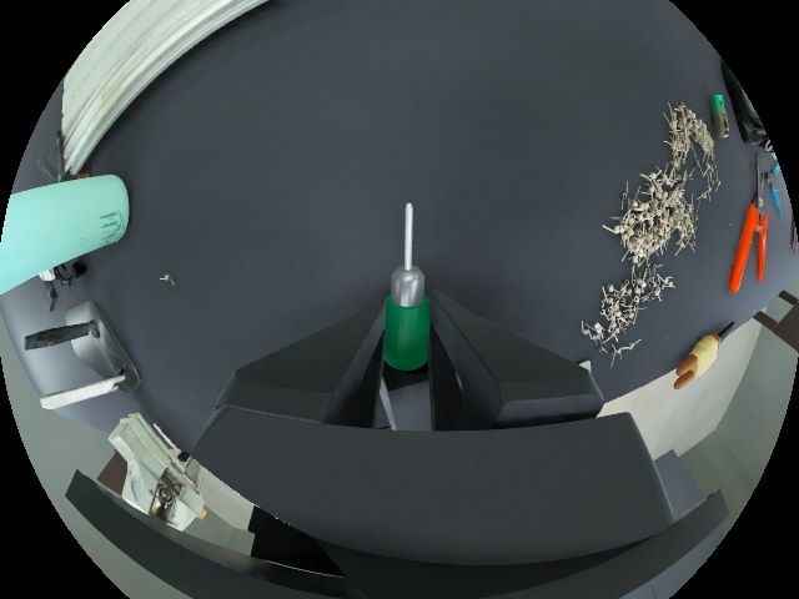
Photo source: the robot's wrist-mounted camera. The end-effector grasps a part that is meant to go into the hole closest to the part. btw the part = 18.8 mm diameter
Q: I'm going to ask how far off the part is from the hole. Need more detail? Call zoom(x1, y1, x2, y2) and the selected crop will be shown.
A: zoom(260, 160, 520, 420)
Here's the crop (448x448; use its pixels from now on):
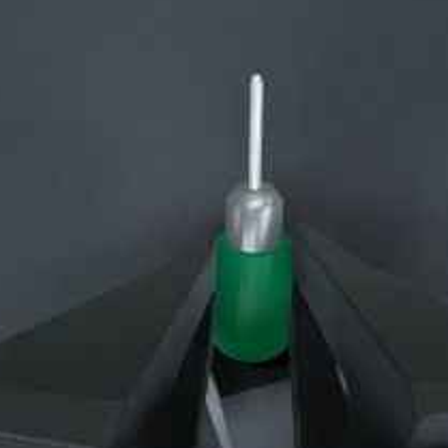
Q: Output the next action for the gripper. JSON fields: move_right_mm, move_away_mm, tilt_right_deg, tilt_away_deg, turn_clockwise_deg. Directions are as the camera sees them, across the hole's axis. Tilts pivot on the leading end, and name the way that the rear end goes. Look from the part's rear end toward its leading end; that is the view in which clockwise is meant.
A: {"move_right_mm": 5.1, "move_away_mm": -0.8, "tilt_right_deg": -8, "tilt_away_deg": 3, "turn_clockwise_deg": 0}
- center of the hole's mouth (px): x=273, y=343
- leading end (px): x=251, y=339
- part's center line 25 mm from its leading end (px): x=253, y=247
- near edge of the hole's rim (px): x=277, y=367
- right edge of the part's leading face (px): x=289, y=338
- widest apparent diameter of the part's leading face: 78 px
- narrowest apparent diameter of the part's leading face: 47 px
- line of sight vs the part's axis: 52 degrees
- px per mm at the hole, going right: 4.1
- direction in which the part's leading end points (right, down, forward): [-0.01, 0.90, 0.43]
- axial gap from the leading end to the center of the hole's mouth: 1.4 mm
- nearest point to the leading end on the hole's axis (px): x=272, y=338
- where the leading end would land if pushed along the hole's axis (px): x=252, y=344
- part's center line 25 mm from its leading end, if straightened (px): x=236, y=246
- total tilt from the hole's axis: 9 degrees
